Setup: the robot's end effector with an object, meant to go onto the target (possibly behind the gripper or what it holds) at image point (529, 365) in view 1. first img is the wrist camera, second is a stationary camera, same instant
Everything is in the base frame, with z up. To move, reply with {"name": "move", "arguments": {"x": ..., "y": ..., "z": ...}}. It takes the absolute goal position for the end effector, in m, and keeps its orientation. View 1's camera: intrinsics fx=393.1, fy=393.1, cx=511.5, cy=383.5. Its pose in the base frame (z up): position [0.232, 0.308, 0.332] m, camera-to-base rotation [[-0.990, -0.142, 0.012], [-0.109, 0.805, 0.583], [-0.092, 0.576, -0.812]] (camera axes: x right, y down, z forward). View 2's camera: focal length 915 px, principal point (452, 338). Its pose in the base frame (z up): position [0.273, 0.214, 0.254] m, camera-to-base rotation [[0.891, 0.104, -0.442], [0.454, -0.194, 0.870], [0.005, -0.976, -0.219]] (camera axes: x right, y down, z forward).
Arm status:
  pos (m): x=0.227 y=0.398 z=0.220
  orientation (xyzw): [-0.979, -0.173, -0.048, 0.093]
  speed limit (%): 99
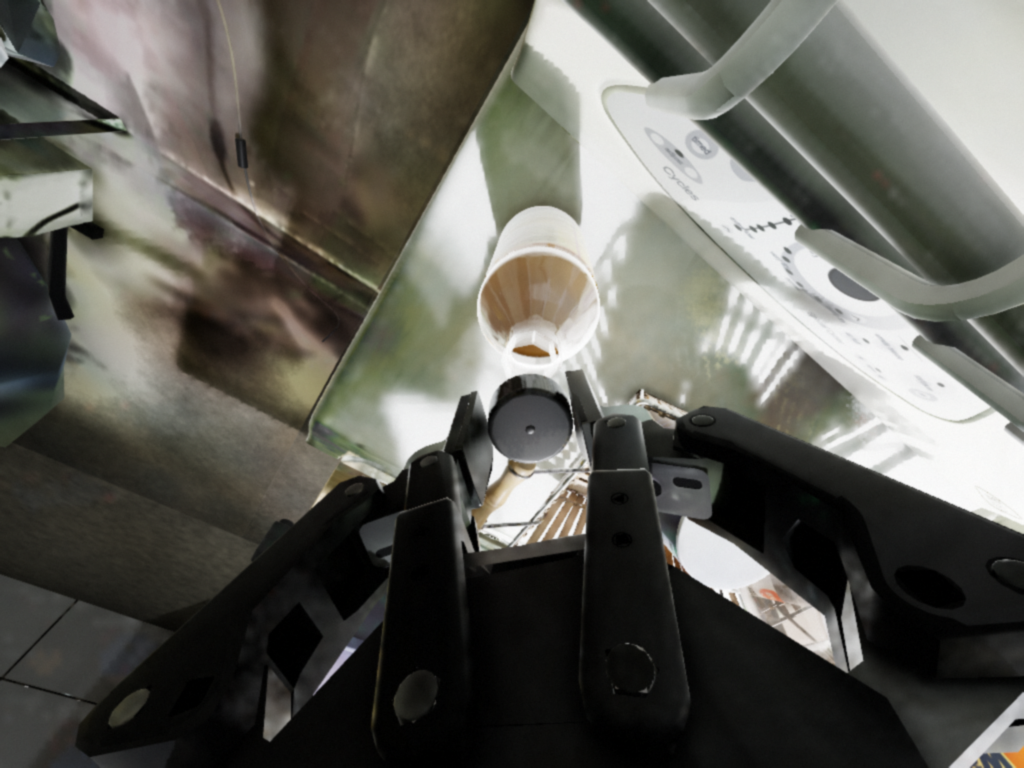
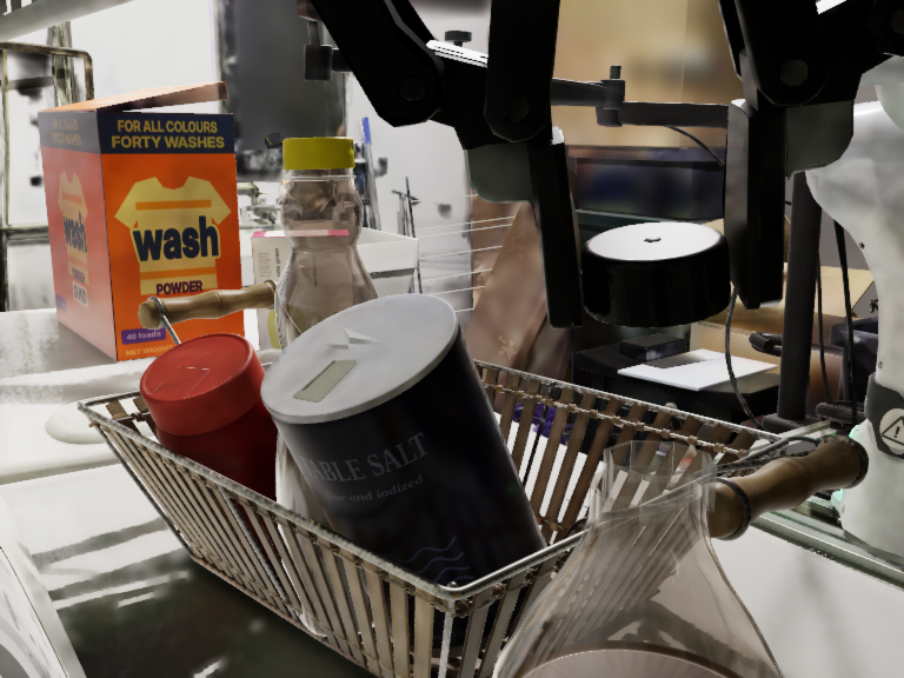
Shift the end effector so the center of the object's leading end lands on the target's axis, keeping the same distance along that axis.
{"name": "move", "arguments": {"x": 0.229, "y": 0.401, "z": 0.220}}
